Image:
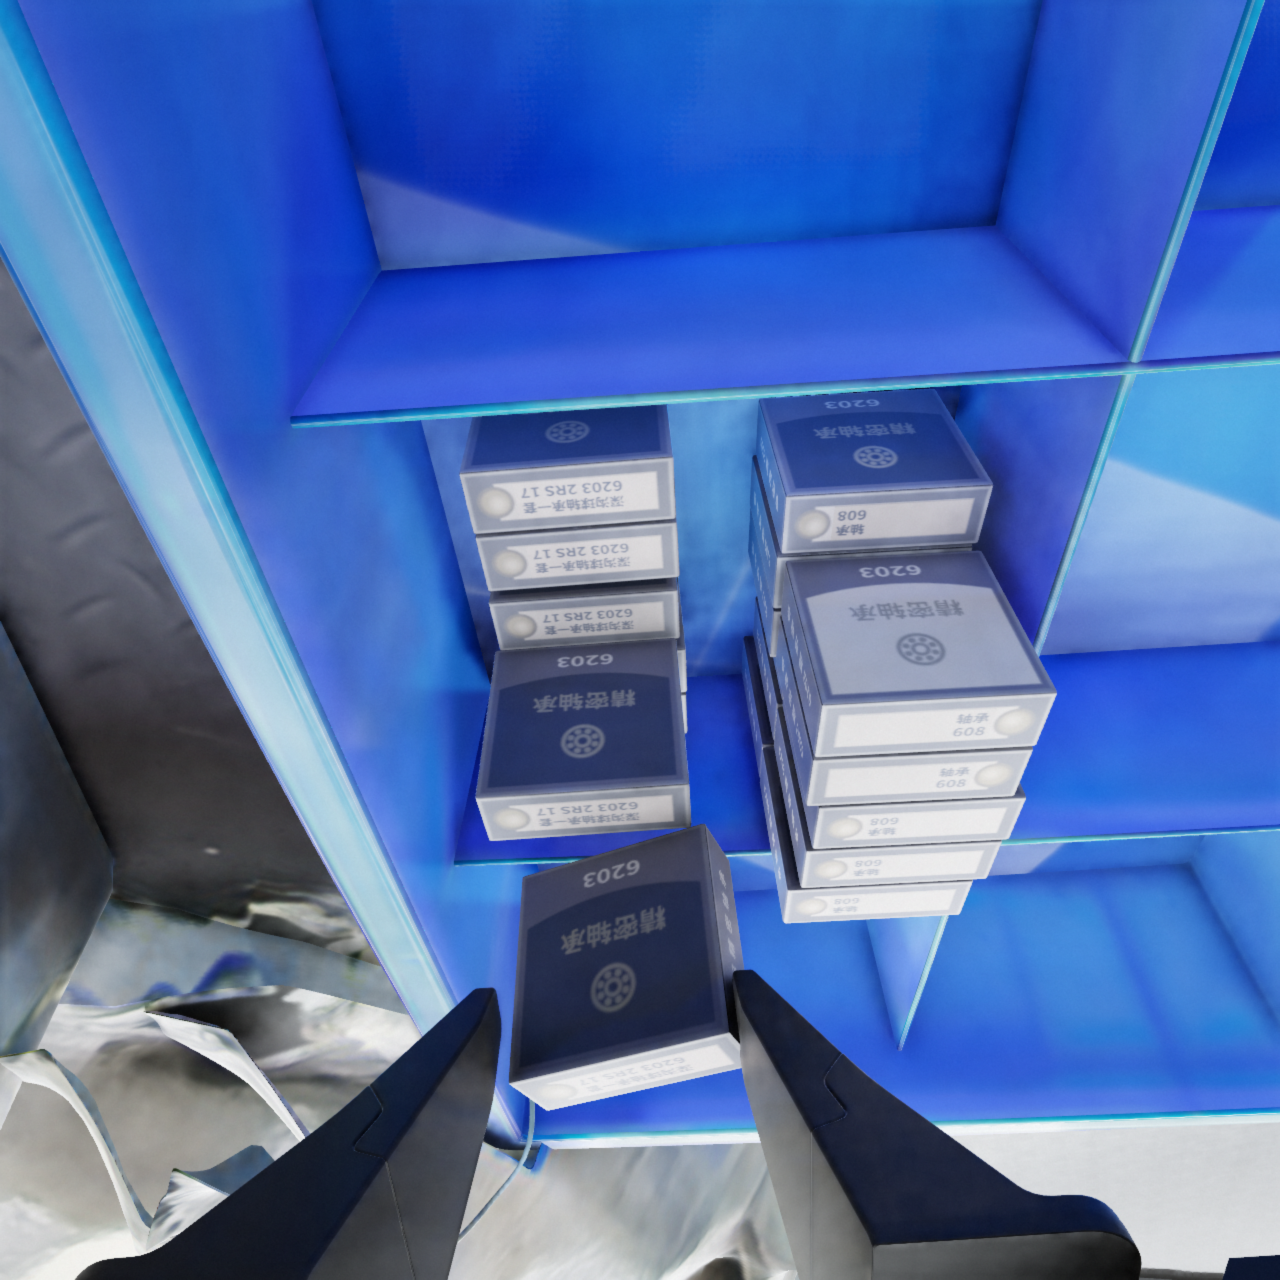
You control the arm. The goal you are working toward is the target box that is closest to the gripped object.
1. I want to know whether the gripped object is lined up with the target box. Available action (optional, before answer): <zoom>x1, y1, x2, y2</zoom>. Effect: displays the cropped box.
<zoom>290, 520, 920, 1150</zoom>
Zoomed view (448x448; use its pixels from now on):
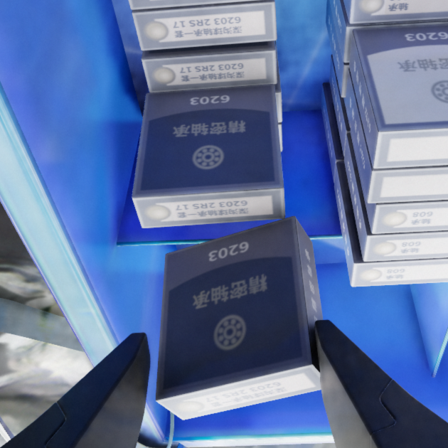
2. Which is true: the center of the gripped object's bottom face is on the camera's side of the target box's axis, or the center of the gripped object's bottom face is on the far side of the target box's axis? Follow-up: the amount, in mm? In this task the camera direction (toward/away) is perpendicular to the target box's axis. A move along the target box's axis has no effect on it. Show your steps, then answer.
Leading end at x=238, y=247, target box at x=223, y=142
Gap along the axis ≈ 47.0 mm
Pushed straight on, it lands at x=236, y=139
Its miss has a component of 3.4 px towards the camera
Scale that way ≈ 1.78 px/mm
Offset = 3.4 / 1.78 = 1.9 mm
So: Camera's side, 1.9 mm
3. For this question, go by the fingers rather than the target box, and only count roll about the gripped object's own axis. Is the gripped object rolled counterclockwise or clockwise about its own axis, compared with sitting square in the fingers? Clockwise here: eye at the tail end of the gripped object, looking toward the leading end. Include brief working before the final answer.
Across its leading end, its midline runs from x=176, y=265 to x=304, y=228
Square in the fingers, that would run from x=168, y=252 to x=308, y=242
So it's rolled about 20° counterclockwise
So: Counterclockwise
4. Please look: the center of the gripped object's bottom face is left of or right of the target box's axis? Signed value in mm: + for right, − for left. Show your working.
Leading end at x=238, y=247, target box at x=223, y=142
Gap along the axis ≈ 47.0 mm
Pushed straight on, it lands at x=236, y=139
Its miss has a component of 13.1 px right
Scale that way ≈ 2.64 px/mm
Offset = 13.1 / 2.64 = 5.0 mm
So: 5.0
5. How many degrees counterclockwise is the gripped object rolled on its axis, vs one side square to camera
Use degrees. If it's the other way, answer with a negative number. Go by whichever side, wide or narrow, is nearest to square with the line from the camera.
23
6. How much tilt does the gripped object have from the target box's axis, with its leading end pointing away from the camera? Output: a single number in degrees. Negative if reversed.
1
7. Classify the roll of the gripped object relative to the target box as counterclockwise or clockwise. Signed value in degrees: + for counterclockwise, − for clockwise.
20
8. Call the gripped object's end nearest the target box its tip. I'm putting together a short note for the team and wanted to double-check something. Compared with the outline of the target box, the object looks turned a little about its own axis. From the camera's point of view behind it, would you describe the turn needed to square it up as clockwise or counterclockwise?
Clockwise
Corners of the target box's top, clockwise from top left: x=160, y=131, x=282, y=123, x=283, y=153, x=166, y=160
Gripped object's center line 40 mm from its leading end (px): x=242, y=373
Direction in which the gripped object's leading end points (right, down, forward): [-0.04, -0.66, 0.75]
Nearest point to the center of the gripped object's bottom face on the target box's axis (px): x=223, y=250
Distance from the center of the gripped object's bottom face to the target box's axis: 5.3 mm
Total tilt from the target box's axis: 1°
